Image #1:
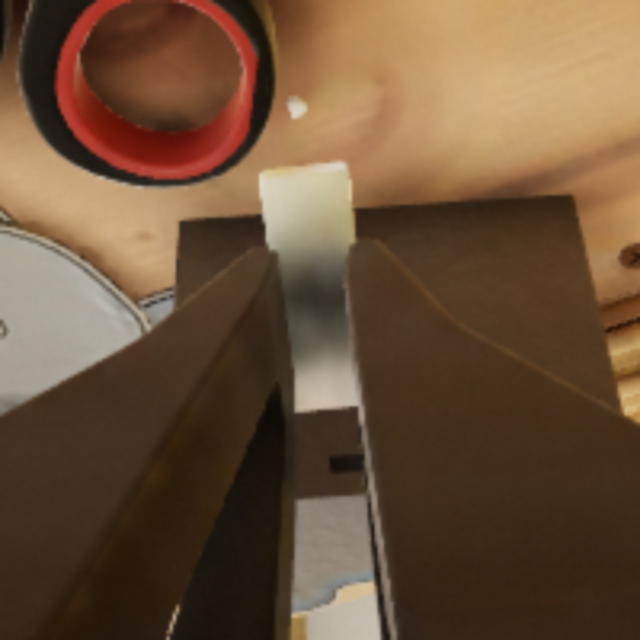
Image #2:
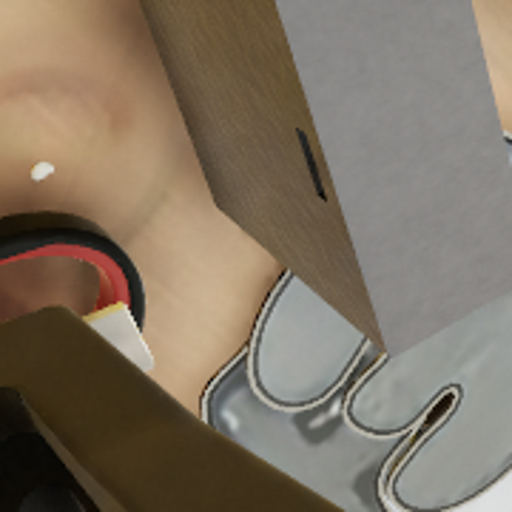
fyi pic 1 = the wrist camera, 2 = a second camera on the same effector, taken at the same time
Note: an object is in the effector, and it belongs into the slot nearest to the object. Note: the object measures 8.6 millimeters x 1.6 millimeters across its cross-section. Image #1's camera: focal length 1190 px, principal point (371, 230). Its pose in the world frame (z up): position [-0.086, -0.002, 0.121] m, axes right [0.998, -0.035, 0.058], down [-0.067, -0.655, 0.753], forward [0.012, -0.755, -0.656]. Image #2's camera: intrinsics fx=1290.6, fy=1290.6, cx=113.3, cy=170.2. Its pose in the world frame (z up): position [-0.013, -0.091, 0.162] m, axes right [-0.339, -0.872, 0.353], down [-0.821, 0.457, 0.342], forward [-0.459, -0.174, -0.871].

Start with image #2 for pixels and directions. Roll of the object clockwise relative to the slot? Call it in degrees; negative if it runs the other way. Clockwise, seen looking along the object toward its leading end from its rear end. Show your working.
Across its leading end, its midline runs from (126, 302) to (155, 363)
Matched to the slot, that would run from (126, 302) to (155, 364)
So it's rolled about 1° clockwise
Final answer: 1

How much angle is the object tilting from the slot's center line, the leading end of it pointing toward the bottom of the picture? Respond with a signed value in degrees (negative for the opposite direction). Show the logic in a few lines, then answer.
Leading end at (140, 333)
10 mm back along its center line: (52, 370)
If it were straight, that would be at (56, 380)
The difference has a component of 10.1 px toward the top of the picture
At about 9.73 px/mm, that's 10.1 / 9.73 = 1.0 mm
Its rear end leans asin(1.0 / 10) = 6° that way, so its leading end points toward the bottom of the picture
Final answer: 6

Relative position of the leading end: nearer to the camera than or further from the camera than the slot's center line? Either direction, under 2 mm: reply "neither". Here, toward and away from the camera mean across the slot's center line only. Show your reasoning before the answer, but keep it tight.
Image #2: leading end at (140, 333), slot at (311, 165)
Image #1: leading end at (332, 405), slot at (366, 462)
Let g be the gap along the axis, d the offset away from image #2's camera, and s the offset downward in image #2
s ≈ 7.1 mm
In image #2 it looks 23.8 mm out along the axis: 0.95 g + 0.31 d - 0.01 s = 23.8
In image #1 it looks 6.2 mm out along the axis: 0.5 g + 0.73 d - 0.47 s = 6.2
Solving: g = 26.9 mm, d = -5.3 mm
Final answer: Nearer

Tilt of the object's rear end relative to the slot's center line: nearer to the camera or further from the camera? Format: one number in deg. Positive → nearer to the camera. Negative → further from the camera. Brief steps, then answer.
If it were straight, the object would be seen about 82° from end-on
It's seen about 94° from end-on
Its rear end leans 94 - 82 = 12° further from the camera, so its leading end points nearer to the camera
Final answer: -12

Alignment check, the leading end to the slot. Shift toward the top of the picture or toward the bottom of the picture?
Up
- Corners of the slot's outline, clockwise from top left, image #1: (329, 456), (402, 451), (403, 468), (329, 473)
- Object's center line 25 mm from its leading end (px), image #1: (306, 211)
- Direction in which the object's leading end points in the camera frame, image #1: [0.08, 0.81, 0.58]
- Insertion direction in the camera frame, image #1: [0.03, 0.66, 0.75]
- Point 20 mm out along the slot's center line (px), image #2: (157, 248)
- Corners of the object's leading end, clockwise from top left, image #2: (125, 298), (153, 359), (156, 368), (127, 307)
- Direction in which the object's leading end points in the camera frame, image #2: [0.92, -0.39, -0.05]
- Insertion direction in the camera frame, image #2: [0.87, -0.46, 0.17]
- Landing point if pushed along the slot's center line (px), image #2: (356, 214)
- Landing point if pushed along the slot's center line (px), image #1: (345, 523)
